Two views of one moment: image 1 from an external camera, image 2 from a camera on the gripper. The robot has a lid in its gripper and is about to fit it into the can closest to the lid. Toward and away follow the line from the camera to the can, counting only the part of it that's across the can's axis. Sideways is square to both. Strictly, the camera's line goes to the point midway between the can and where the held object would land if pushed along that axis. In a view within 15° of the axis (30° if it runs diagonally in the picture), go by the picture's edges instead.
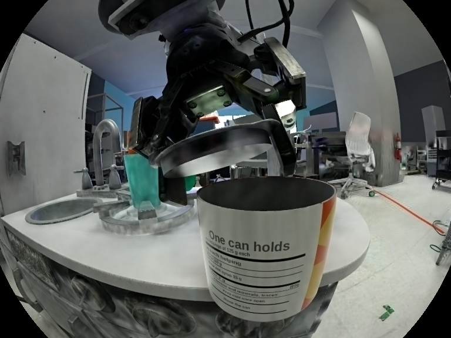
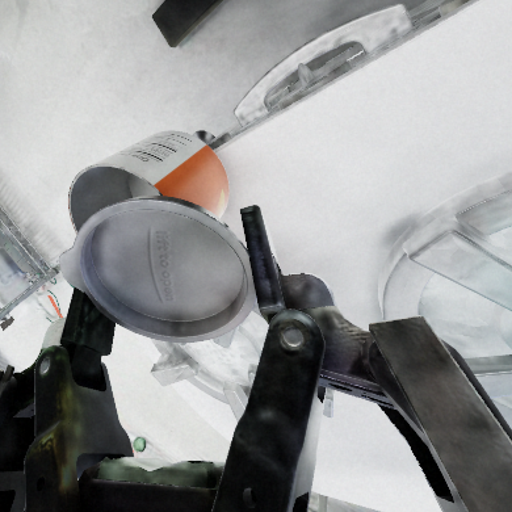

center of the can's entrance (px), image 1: [266, 188]
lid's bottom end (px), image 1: [218, 163]
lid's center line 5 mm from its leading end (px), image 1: [216, 154]
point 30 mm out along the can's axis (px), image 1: [263, 122]
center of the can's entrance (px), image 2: [122, 231]
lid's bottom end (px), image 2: [164, 266]
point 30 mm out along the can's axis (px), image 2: [74, 274]
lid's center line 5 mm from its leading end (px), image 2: [161, 275]
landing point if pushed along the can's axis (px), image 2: [178, 248]
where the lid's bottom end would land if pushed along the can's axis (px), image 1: [219, 184]

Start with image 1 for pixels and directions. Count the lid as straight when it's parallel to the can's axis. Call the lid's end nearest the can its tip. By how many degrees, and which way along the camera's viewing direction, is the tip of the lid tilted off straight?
9.4° toward the camera

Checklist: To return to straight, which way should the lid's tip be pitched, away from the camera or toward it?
The tip should be pitched 9.4° away from the camera.

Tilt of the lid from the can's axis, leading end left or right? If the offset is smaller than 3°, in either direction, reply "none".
right

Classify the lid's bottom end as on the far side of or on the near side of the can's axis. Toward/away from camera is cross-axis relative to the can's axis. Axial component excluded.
far side

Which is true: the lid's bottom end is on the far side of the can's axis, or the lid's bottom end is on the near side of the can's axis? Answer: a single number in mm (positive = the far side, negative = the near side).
+15.0
